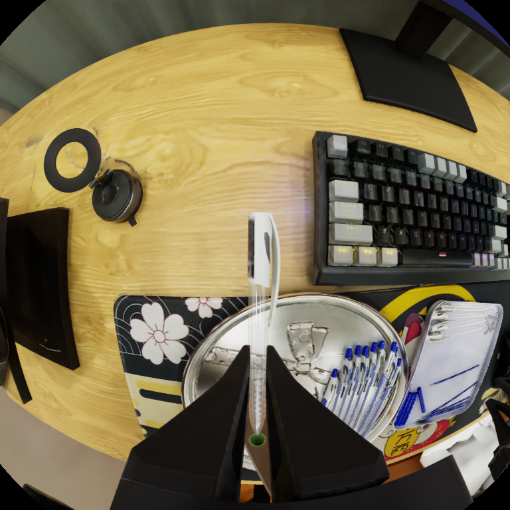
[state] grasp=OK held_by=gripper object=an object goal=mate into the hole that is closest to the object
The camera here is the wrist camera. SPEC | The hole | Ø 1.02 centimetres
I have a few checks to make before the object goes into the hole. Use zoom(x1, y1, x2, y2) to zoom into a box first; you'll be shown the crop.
zoom(200, 390, 300, 490)
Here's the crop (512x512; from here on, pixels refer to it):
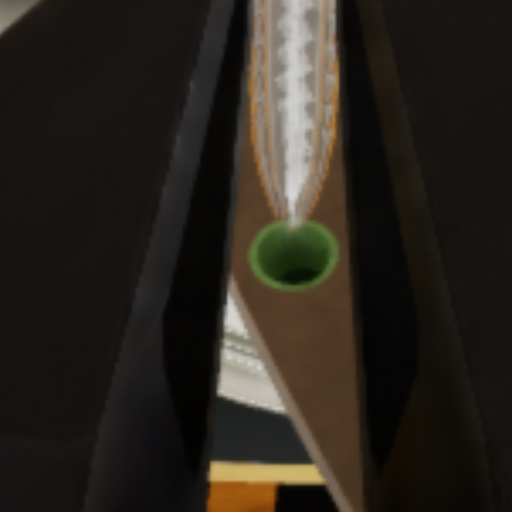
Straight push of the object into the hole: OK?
No. Swing the object's tail end 6.4° to the left and 7.7° toward the viewer, pivoting on its leading end. Move the object 1 mm to the left and 5 mm away from the viewer. Then push it straight in.
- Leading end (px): [292, 220]
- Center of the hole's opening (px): [293, 254]
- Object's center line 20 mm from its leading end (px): [293, 125]
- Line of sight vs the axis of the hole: 24.7°
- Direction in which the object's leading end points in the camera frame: [0.00, 0.98, 0.18]
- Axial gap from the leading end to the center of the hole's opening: 21 mm
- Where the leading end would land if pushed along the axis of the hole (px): [304, 282]
